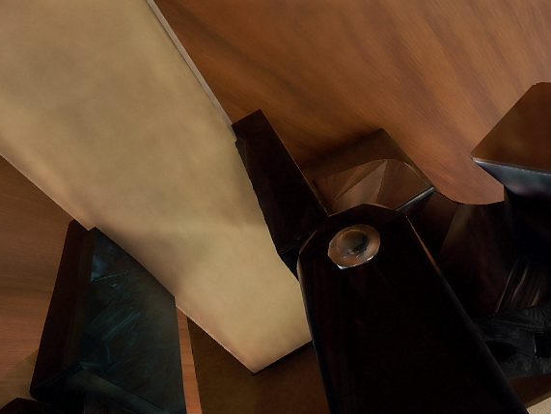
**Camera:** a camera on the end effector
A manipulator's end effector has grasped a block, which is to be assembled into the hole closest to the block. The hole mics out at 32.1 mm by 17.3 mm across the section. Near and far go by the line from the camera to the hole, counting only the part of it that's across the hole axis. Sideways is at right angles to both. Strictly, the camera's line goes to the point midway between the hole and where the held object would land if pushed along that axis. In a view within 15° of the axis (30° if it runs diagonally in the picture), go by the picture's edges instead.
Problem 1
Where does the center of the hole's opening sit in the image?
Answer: (295, 322)
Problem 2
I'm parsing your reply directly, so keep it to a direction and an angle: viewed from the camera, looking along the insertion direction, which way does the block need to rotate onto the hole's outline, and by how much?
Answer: clockwise 3°
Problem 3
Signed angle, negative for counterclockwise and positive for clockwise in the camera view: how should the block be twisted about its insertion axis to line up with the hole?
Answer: 3°
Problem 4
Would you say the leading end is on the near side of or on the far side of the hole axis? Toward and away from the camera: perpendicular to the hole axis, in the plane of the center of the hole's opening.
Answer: Near side
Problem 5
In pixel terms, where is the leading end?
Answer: (295, 324)
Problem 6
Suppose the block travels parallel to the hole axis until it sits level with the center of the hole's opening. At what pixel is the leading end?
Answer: (298, 328)
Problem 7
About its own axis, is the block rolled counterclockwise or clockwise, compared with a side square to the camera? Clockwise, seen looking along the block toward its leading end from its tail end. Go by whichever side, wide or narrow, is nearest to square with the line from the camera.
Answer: Clockwise
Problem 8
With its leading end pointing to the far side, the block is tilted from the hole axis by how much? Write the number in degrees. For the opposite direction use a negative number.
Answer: -9
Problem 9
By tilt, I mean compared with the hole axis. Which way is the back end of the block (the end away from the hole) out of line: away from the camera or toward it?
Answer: Away from the camera
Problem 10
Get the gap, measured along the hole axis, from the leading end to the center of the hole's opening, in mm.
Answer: 2.3 mm
